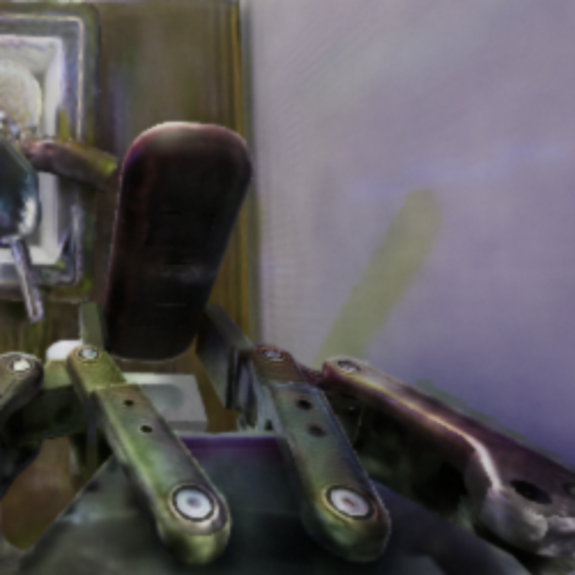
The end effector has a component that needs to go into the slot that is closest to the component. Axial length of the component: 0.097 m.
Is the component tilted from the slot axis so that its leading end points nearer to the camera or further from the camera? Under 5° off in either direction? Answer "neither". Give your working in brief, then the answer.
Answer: If it were straight, the component would be seen about 46° from end-on
It's seen about 38° from end-on
Its back end leans 46 - 38 = 8° nearer to the camera, so its leading end points further from the camera
Final answer: further
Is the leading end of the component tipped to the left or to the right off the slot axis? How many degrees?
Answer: left, 2°
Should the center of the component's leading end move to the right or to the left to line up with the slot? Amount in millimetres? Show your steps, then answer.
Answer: Leading end at (142, 354), slot at (141, 396)
Gap along the axis ≈ 28.5 mm
Pushed straight in, it lands at (134, 400)
Its miss has a component of 6.4 px to the left
Scale that way ≈ 2.29 px/mm
Offset = 6.4 / 2.29 = 2.8 mm
Final answer: right, 2.8 mm
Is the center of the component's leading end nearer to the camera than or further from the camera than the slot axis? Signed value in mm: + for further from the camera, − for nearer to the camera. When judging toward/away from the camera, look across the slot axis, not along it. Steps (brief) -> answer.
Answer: Leading end at (142, 354), slot at (141, 396)
Gap along the axis ≈ 28.5 mm
Pushed straight in, it lands at (134, 400)
Its miss has a component of 5.8 px nearer to the camera
Scale that way ≈ 1.77 px/mm
Offset = 5.8 / 1.77 = 3.3 mm
Final answer: -3.3
